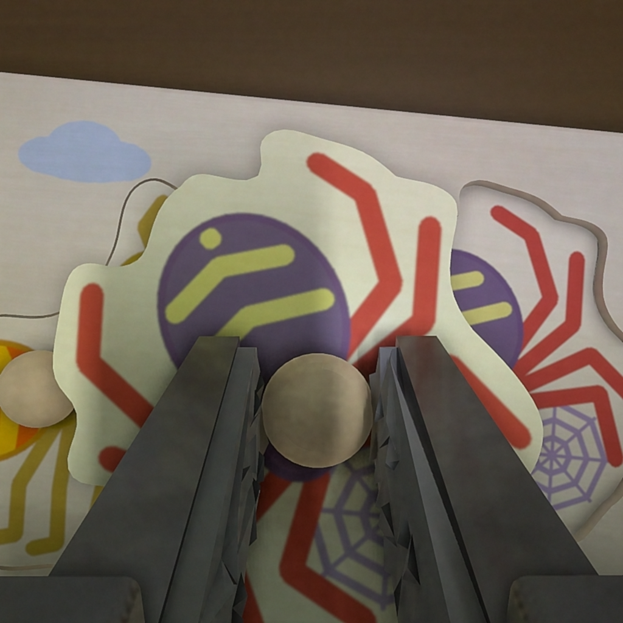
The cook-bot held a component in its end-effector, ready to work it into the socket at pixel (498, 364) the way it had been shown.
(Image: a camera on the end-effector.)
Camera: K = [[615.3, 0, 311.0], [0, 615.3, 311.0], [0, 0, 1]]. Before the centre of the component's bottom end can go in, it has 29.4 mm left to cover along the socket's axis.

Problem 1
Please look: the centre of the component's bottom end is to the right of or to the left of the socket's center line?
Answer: Left

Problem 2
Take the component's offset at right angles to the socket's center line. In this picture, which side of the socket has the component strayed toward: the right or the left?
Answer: It has strayed toward the left.

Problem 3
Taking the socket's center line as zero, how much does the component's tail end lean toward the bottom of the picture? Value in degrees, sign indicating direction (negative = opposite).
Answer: -4

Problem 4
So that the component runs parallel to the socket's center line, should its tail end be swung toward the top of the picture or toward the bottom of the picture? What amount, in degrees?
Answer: Down, 4°

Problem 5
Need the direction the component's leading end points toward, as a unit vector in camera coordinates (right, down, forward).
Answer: [-0.01, 0.16, 0.99]

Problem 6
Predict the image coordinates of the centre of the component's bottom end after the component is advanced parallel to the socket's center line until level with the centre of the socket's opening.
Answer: (302, 376)

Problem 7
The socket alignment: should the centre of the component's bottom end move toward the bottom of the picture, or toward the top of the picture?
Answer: Up

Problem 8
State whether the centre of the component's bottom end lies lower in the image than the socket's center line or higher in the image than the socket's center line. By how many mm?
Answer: Lower, 2.3 mm

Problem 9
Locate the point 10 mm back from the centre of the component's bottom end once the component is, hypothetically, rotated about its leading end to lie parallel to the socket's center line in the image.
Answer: (302, 381)

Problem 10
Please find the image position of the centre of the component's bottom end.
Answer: (302, 379)

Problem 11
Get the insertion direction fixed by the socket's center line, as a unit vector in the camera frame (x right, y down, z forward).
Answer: [-0.01, 0.09, 1.00]
